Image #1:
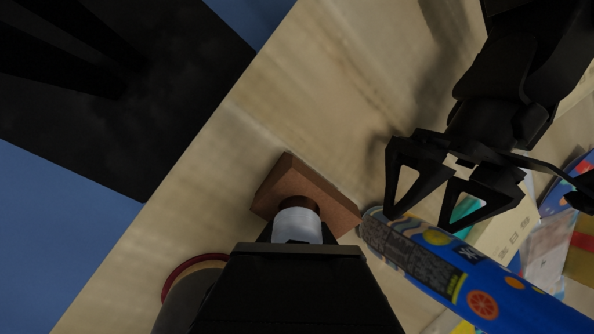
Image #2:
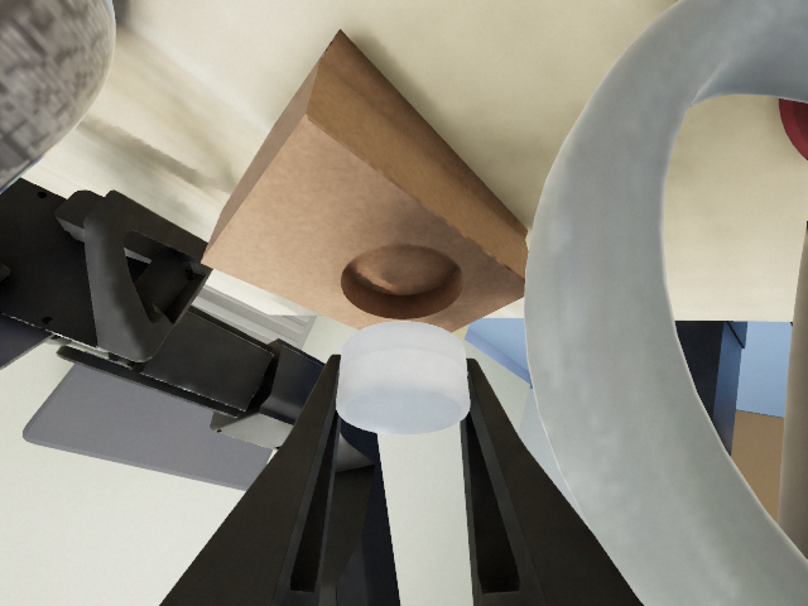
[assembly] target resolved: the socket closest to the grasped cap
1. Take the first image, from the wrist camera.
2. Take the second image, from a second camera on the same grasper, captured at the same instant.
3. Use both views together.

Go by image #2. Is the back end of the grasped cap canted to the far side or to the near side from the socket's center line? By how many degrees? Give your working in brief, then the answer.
If it were straight, the grasped cap would be seen about 64° from end-on
It's seen about 60° from end-on
Its back end leans 64 - 60 = 4° to the near side, so its leading end points to the far side
Answer: near side, 4°
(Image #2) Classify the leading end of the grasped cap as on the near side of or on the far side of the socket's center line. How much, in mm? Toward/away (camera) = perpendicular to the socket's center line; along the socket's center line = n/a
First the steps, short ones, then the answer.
Image #2: leading end at (403, 355), socket at (402, 286)
Image #1: leading end at (297, 223), socket at (298, 212)
Let g be the gap along the axis, d the offset away from image #2's camera, and s the offset to the right in image #2
s ≈ 0.2 mm
In image #2 it looks 23.0 mm out along the axis: 0.8 g + 0.6 d = 23.0
In image #1 it looks 9.2 mm out along the axis: 0.67 g - 0.74 d + 0.04 s = 9.2
Solving: g = 22.7 mm, d = 8.1 mm
Answer: far side, 8.1 mm
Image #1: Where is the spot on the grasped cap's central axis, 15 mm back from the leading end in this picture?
(296, 238)
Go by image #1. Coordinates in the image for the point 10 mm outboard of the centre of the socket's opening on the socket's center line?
(298, 219)
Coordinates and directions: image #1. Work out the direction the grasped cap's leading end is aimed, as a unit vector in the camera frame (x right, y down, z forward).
[0.02, -0.54, 0.84]
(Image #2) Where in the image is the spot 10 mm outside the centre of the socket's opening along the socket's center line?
(402, 310)
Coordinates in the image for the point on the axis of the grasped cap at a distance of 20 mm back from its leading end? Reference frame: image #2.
(402, 413)
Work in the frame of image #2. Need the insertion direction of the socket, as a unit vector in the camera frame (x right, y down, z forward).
[-0.01, -0.82, 0.57]
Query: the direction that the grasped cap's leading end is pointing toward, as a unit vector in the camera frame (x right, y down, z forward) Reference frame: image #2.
[0.00, -0.78, 0.62]
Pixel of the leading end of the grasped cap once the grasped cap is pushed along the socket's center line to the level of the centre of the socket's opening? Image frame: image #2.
(402, 300)
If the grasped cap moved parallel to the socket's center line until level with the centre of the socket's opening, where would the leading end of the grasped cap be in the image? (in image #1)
(297, 206)
